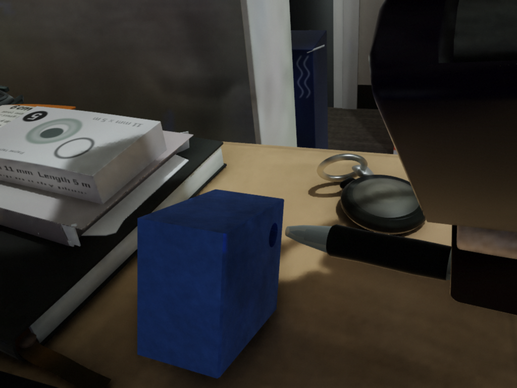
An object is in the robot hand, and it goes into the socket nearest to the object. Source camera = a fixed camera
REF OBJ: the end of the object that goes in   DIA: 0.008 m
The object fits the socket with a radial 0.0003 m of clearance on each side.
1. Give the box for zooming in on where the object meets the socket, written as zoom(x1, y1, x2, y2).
zoom(260, 140, 410, 290)
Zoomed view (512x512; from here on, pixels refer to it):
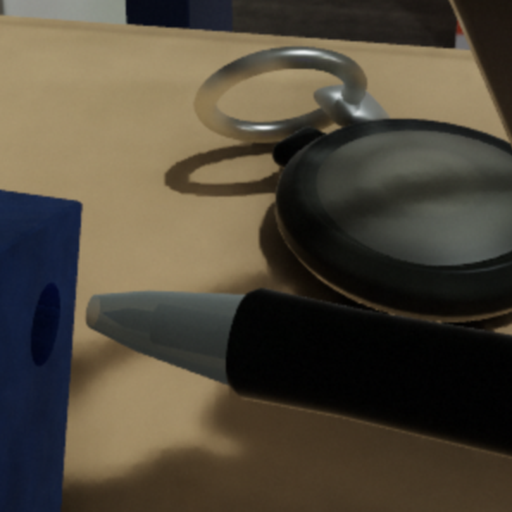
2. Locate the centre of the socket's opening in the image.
(45, 324)
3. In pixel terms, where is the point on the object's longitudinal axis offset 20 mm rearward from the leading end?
(272, 346)
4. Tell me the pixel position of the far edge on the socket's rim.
(58, 326)
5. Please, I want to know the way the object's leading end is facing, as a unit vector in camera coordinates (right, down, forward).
[-0.87, -0.14, 0.47]
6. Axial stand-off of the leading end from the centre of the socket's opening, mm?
2.5 mm
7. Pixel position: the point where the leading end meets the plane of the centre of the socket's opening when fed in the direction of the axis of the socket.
(70, 307)
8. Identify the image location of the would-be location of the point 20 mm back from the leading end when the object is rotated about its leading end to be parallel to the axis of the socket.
(279, 342)
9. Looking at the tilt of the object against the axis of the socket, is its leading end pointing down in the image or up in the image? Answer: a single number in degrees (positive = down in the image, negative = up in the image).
-2
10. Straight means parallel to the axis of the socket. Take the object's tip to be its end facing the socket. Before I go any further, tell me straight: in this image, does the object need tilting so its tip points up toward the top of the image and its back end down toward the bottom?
No
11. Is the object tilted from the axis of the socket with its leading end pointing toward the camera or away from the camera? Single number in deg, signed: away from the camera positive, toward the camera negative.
7
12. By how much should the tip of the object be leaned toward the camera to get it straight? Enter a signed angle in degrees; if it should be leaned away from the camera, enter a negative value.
7°
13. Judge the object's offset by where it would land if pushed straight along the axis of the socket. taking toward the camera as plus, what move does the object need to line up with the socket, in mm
+7.5 mm
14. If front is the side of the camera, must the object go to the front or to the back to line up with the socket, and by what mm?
To the front, 7.5 mm.
